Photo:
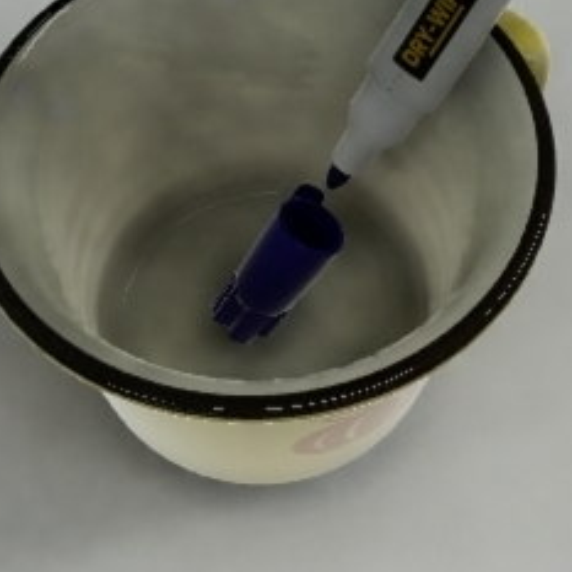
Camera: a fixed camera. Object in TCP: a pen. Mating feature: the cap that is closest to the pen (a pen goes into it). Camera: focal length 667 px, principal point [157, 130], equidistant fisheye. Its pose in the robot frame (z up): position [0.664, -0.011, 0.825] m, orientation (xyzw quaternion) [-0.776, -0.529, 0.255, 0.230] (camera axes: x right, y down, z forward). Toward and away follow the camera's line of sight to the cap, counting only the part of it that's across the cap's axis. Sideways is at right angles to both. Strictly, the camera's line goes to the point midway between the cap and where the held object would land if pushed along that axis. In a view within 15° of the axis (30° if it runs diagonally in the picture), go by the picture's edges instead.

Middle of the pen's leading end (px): [329, 187]

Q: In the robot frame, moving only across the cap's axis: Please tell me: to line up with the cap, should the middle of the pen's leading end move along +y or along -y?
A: -y
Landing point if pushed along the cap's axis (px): [310, 212]
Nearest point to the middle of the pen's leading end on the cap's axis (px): [331, 200]

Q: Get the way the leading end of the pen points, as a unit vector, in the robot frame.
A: [0.00, -0.49, -0.87]

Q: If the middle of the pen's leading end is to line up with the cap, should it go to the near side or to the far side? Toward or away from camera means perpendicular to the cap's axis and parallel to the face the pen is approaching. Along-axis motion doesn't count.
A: Near side

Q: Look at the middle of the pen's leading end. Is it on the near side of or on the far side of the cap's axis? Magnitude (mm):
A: Far side, 3.1 mm
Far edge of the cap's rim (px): [323, 209]

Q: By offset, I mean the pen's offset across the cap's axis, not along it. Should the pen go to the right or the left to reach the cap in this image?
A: The right

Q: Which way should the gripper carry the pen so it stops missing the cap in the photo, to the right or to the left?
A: It should carry it to the right.

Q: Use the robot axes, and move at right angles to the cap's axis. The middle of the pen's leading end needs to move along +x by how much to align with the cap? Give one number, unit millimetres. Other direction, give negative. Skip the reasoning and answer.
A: 3.3
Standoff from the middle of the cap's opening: 8.0 mm

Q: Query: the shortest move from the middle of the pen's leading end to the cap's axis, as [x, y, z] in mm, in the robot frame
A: [3.3, -1.3, 0.7]
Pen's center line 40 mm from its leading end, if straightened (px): [434, 34]
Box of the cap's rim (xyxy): [284, 201, 339, 250]
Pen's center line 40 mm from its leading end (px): [435, 34]
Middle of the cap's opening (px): [312, 225]

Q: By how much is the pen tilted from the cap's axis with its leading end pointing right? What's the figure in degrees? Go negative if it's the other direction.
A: 0
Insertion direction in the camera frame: [-0.32, 0.71, 0.63]

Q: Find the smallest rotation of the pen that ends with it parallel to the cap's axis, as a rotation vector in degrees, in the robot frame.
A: [0, 0, 0]
